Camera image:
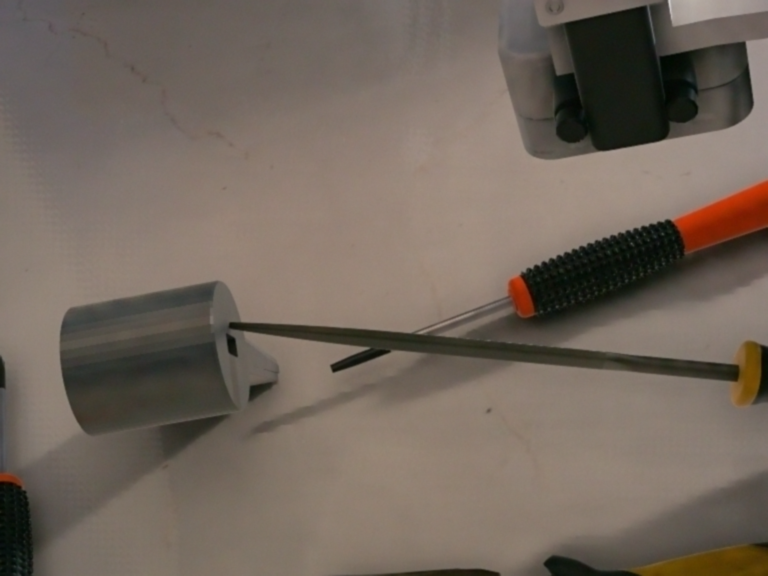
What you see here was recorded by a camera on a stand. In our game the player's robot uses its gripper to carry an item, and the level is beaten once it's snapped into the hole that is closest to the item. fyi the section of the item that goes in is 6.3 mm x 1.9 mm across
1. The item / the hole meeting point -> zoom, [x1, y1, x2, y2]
[150, 220, 340, 410]
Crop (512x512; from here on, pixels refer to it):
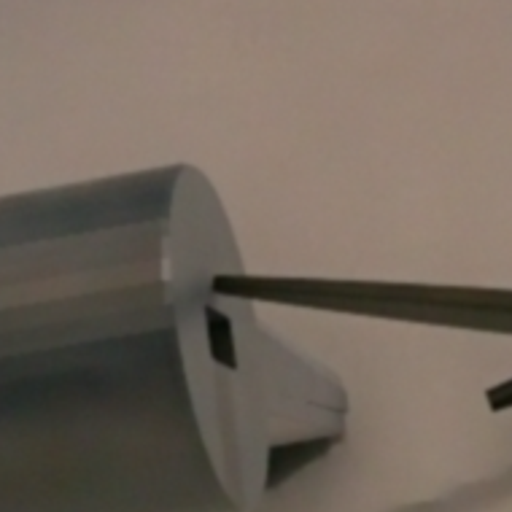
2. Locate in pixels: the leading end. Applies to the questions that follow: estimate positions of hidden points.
(213, 284)
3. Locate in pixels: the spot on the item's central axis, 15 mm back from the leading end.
(387, 300)
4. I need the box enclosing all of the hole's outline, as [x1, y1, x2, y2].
[203, 302, 237, 372]
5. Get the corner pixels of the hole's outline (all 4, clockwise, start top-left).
(203, 302), (230, 317), (237, 372), (211, 359)
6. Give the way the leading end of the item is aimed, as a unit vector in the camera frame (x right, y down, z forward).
[-0.99, -0.09, 0.08]
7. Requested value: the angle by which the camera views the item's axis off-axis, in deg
79 degrees
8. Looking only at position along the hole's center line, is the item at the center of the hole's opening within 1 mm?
yes
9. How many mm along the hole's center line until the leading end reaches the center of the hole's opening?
0.3 mm
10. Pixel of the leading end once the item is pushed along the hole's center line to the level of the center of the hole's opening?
(209, 284)
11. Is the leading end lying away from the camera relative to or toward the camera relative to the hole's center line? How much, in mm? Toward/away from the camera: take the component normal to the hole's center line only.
toward, 0.6 mm
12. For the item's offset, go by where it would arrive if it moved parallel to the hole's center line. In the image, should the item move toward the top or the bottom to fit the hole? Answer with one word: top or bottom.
bottom
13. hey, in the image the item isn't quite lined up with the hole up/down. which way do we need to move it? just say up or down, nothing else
down
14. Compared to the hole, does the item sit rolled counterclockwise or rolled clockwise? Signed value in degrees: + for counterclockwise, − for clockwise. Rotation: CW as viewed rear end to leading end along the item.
-13
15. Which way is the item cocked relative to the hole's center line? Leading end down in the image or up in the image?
up
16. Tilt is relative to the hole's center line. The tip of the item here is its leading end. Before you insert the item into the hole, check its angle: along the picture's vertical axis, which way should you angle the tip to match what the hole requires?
Down
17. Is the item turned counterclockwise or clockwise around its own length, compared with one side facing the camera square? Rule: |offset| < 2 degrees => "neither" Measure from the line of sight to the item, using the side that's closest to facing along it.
clockwise
